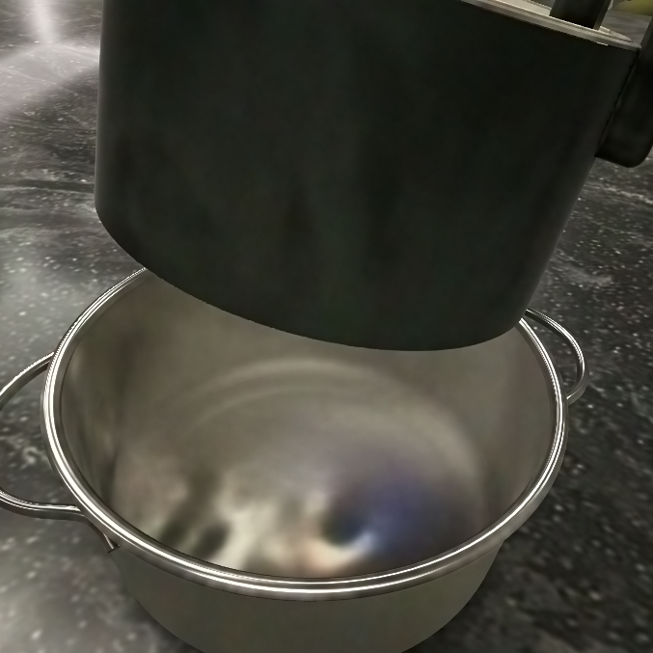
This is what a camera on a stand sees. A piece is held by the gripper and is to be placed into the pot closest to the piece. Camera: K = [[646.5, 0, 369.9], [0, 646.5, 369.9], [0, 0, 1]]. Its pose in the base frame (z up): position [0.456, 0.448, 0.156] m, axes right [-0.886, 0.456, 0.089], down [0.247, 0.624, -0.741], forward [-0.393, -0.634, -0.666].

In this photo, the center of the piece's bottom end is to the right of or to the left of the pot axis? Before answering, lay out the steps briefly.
Leading end at (325, 228), pot at (316, 360)
Gap along the axis ≈ 36.4 mm
Pushed straight in, it lands at (319, 361)
Its miss has a component of 3.0 px to the right
Scale that way ≈ 4.12 px/mm
Offset = 3.0 / 4.12 = 0.7 mm
Final answer: Right
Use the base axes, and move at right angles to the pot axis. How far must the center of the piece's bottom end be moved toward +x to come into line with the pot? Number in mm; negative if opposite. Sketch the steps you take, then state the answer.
Move to the right ≈ -0.7 mm, along [-0.90, 0.43, 0.00]
Move away from the viewer ≈ 0.4 mm, along [-0.43, -0.90, 0.00]
x: -0.7 × -0.9 + 0.4 × -0.43 = 0.5 mm
Final answer: 0.5
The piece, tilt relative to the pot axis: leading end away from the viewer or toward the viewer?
Toward
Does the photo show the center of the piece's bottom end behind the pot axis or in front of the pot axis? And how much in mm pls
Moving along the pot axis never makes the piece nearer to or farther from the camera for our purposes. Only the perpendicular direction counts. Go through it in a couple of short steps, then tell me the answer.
Leading end at (325, 228), pot at (316, 360)
Gap along the axis ≈ 36.4 mm
Pushed straight in, it lands at (319, 361)
Its miss has a component of 1.1 px toward the viewer
Scale that way ≈ 2.71 px/mm
Offset = 1.1 / 2.71 = 0.4 mm
Final answer: In front, 0.4 mm
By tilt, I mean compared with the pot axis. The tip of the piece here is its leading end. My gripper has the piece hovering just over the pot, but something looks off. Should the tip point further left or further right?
Further right.
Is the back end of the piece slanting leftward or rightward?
It slants rightward.
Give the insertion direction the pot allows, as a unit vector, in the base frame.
[0.00, 0.00, -1.00]
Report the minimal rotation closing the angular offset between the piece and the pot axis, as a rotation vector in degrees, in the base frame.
[-2, 13, 0]
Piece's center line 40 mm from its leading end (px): (379, 15)
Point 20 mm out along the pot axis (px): (319, 292)
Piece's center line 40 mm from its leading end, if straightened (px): (335, 12)
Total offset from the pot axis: 0.8 mm
